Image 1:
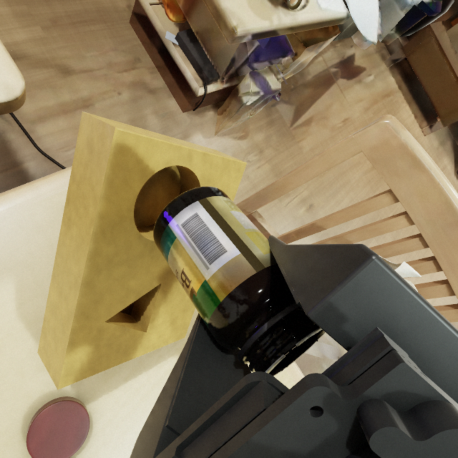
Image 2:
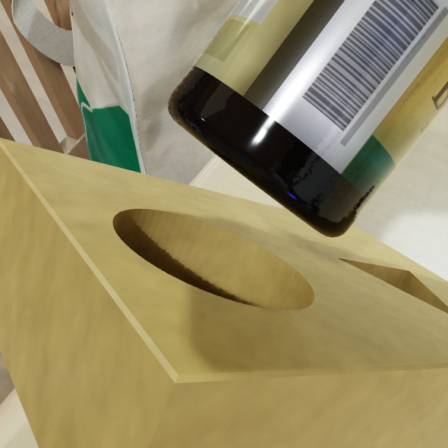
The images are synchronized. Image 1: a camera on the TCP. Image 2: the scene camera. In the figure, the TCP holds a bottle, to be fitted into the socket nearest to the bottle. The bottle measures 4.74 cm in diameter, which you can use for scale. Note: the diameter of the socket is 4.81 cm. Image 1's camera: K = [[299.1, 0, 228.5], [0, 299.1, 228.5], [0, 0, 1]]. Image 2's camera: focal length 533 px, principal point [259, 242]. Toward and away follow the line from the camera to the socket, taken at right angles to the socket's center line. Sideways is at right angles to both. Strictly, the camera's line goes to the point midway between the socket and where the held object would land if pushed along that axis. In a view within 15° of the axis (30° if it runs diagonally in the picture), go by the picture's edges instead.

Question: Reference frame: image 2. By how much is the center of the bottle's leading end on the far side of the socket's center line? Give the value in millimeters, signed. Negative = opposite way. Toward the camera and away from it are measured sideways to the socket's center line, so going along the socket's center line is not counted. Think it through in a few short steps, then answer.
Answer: Image 2: leading end at [249, 178], socket at [217, 254]
Image 1: leading end at [190, 218], socket at [170, 205]
Let g be the gap along the axis, d the offset away from image 2's camera, and s the offset to the right in image 2
s ≈ 0.1 mm
In image 2 it looks 18.1 mm out along the axis: 0.96 g + 0.29 d = 18.1
In image 1 it looks 13.4 mm out along the axis: 0.7 g + 0.68 d - 0.22 s = 13.4
Solving: g = 18.7 mm, d = 0.5 mm
Final answer: 0.5
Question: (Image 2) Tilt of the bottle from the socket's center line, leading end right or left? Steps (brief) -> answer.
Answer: Leading end at [249, 178]
30 mm back along its center line: [335, 65]
If it were straight, that would be at [305, 43]
The difference has a component of 36.0 px right
At about 4.79 px/mm, that's 36.0 / 4.79 = 7.5 mm
Its tail end leans asin(7.5 / 30) = 14° that way, so its leading end points left
Final answer: Left
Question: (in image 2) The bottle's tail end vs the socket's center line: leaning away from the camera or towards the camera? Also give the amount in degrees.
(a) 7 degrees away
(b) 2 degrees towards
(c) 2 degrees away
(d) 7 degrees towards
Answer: a
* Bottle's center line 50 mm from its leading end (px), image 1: [242, 285]
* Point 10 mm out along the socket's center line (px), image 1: [180, 211]
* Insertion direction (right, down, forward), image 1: [-0.71, -0.43, 0.56]
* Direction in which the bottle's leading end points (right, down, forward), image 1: [-0.55, -0.65, 0.52]
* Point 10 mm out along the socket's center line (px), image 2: [233, 214]
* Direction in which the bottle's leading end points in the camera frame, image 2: [-0.61, 0.79, 0.10]
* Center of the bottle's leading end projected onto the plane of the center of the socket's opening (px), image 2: [218, 254]
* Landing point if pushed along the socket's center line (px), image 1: [170, 205]
